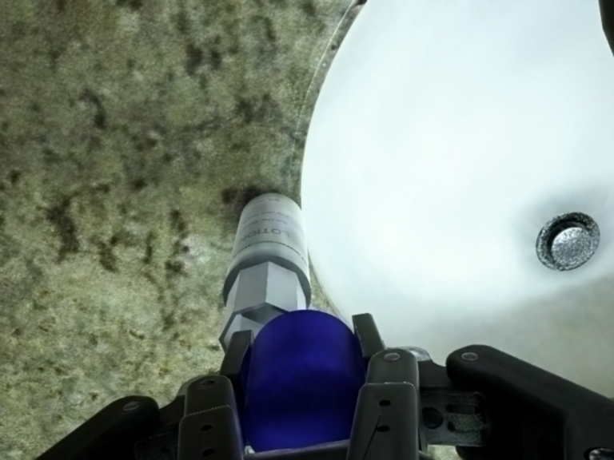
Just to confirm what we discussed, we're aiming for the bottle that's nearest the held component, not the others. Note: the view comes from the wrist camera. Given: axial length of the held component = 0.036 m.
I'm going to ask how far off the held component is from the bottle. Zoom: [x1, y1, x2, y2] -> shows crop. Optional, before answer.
[140, 170, 430, 460]
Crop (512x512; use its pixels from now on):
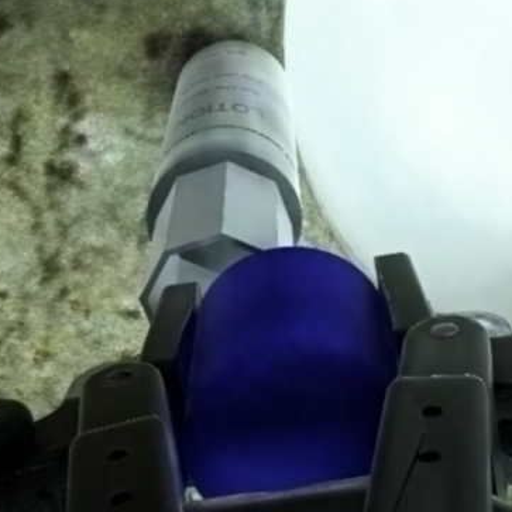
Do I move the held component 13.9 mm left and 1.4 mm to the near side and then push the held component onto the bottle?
Yes. It's already straight, so go ahead.
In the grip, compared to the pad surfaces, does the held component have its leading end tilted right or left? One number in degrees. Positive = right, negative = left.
1
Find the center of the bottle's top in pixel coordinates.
(218, 303)
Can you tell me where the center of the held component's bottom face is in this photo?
(292, 332)
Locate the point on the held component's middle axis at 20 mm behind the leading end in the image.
(294, 401)
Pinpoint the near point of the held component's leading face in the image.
(293, 246)
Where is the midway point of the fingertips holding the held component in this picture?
(292, 315)
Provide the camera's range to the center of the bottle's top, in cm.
18.1 cm
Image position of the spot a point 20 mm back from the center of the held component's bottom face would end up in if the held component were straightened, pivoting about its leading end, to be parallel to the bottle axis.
(297, 403)
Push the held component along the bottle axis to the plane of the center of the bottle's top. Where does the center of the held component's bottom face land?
(290, 308)
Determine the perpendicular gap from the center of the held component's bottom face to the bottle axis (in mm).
14.0 mm
